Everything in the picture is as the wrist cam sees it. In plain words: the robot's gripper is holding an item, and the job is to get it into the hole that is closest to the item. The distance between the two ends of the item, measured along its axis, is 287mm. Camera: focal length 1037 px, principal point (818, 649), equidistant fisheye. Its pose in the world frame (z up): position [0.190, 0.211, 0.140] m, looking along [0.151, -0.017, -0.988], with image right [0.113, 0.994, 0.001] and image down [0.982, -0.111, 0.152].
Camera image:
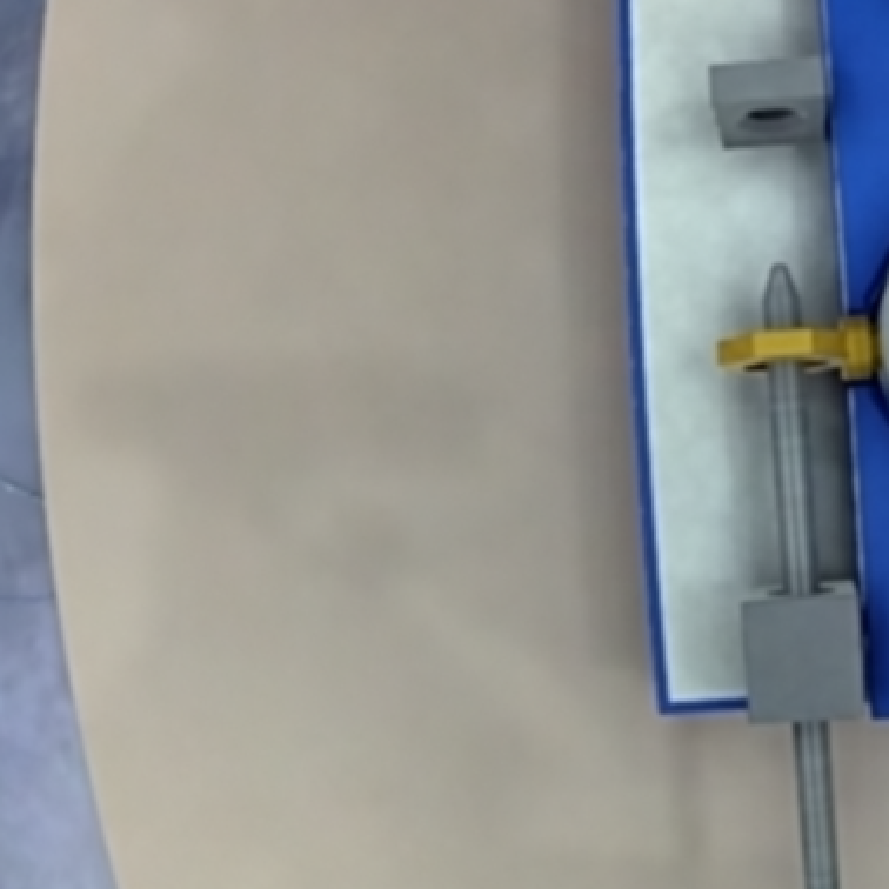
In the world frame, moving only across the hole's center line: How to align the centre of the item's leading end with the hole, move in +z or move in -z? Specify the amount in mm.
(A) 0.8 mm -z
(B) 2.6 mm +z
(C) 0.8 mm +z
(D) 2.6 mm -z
D
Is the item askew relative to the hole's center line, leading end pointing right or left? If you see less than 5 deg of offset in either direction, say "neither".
neither
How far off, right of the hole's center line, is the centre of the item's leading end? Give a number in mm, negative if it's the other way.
0.0
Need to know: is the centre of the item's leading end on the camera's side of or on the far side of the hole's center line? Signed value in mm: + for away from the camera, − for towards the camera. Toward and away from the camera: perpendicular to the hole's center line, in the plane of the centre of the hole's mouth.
-2.6
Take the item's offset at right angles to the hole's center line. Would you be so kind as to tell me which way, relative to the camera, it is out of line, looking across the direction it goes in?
Toward the camera
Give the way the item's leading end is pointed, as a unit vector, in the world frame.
[-1.00, 0.05, 0.01]
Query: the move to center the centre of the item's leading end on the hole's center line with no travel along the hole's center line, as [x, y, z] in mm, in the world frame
[-0.1, 0.0, -2.6]
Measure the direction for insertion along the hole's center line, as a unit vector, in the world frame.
[-1.00, 0.06, 0.02]
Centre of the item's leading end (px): (778, 264)
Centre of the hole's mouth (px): (771, 119)
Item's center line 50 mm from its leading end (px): (804, 640)
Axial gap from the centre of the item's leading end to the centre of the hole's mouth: 21.4 mm
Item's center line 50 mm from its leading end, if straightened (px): (800, 639)
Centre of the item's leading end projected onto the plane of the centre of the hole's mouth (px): (770, 113)
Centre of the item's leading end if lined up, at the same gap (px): (779, 267)
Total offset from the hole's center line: 2.6 mm
